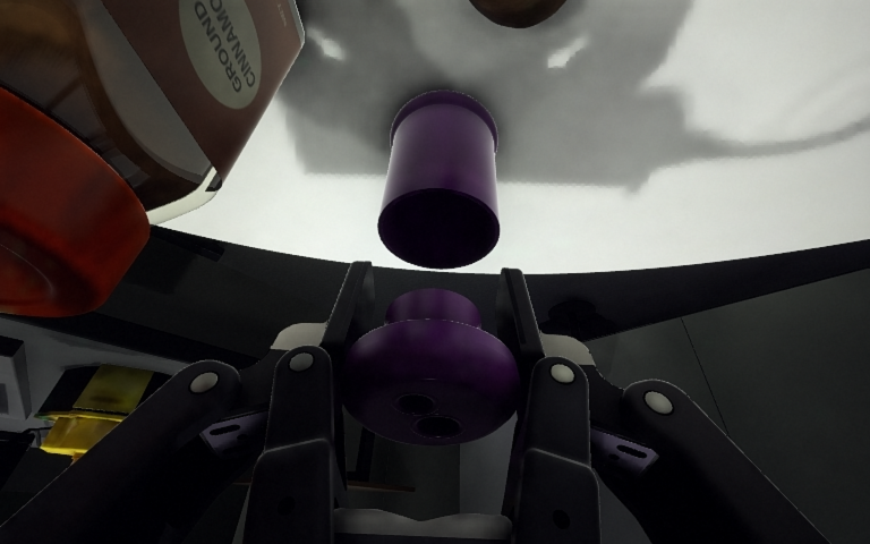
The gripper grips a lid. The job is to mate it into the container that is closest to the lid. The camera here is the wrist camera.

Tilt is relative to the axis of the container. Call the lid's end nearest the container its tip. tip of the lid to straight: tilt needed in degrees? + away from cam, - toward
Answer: -13°

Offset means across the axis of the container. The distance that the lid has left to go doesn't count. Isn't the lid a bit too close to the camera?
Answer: No

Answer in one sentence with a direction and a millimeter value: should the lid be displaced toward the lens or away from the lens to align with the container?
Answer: It should be displaced 3 mm toward the lens.
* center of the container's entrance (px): (438, 234)
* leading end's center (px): (432, 321)
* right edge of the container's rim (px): (494, 238)
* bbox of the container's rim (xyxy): [382, 192, 495, 267]
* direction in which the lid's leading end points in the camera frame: [0.03, -0.68, 0.74]
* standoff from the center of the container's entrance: 32 mm
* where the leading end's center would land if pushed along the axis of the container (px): (437, 241)
